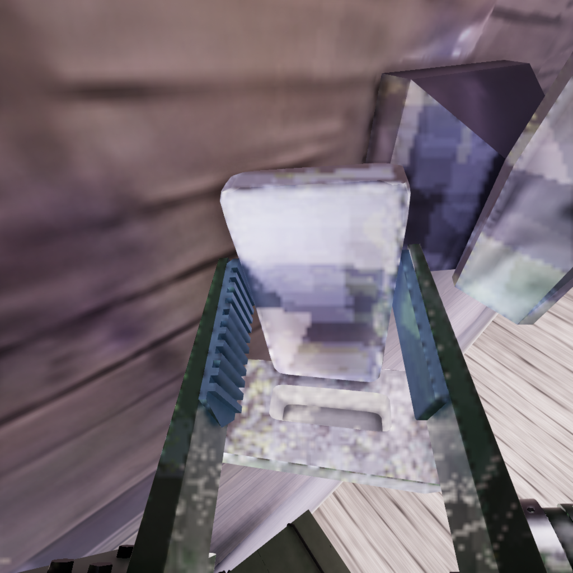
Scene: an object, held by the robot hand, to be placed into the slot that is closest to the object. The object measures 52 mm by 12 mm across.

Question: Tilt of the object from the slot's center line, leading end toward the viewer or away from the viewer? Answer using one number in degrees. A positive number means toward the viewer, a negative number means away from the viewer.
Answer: 8.4
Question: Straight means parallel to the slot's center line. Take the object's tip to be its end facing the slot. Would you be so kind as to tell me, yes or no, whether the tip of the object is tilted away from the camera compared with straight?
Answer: No
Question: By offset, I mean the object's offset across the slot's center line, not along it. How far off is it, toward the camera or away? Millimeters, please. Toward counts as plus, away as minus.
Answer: -17.4 mm
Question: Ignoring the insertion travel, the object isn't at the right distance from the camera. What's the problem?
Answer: It's too far from the camera.
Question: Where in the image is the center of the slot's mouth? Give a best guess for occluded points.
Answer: x=328, y=406
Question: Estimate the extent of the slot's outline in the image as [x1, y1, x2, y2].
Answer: [267, 383, 392, 433]
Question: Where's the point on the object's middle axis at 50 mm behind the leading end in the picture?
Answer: x=320, y=301
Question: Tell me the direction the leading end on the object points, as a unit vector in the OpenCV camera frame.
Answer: [0.14, 0.71, 0.69]
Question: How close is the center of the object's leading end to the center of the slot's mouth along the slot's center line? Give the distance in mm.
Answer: Hard to tell from nearly end-on: roughly 1 to 17 mm. A side view would help.
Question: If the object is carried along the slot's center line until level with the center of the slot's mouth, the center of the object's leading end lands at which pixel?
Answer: x=326, y=371
